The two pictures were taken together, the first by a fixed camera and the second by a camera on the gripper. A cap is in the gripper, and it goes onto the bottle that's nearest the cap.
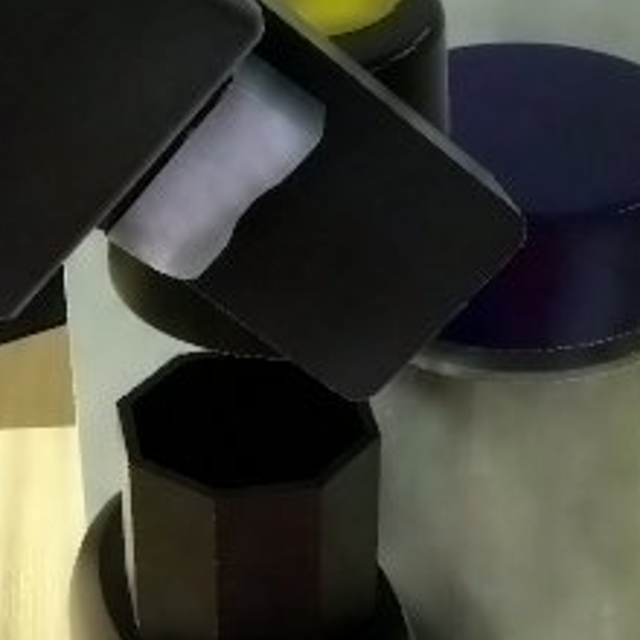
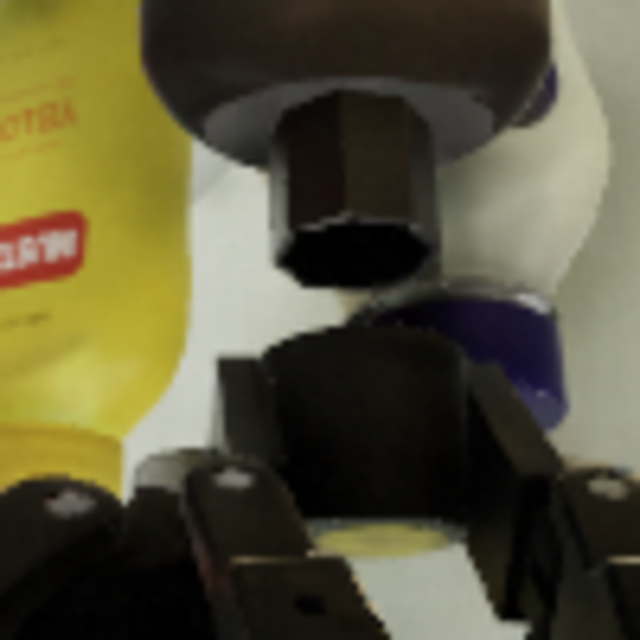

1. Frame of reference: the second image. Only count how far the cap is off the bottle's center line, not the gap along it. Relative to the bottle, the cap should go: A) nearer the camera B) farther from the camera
A
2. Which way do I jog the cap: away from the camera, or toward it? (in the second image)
toward
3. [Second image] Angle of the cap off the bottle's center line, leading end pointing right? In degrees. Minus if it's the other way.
0
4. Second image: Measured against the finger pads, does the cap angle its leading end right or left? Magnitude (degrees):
0°
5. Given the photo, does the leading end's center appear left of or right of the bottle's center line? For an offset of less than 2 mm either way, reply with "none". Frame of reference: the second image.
none
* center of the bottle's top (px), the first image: (246, 417)
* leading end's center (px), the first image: (279, 264)
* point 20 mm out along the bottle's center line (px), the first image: (242, 241)
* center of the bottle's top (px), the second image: (355, 256)
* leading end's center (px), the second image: (358, 365)
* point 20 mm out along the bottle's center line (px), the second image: (361, 377)
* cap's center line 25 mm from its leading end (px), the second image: (367, 531)
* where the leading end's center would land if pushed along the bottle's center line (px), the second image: (353, 267)
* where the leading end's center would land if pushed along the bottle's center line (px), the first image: (280, 409)
